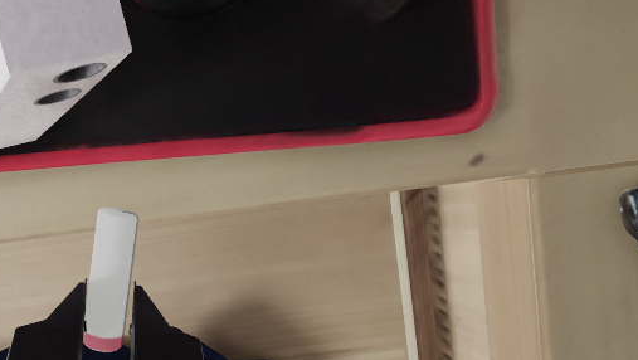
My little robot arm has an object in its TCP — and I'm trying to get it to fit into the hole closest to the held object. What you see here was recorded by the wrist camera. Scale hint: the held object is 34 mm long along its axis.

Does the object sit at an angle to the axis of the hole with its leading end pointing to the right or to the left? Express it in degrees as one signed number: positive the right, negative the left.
22

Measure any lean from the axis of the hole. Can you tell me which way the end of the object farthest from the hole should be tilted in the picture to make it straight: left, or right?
Right

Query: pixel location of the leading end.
(118, 208)

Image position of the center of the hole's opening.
(80, 73)

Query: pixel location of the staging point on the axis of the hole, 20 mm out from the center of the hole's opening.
(102, 156)

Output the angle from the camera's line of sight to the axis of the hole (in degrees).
77 degrees

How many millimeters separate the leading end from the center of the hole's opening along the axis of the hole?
33 mm

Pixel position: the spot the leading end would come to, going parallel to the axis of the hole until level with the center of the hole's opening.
(82, 73)

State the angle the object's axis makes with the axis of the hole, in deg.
22 degrees
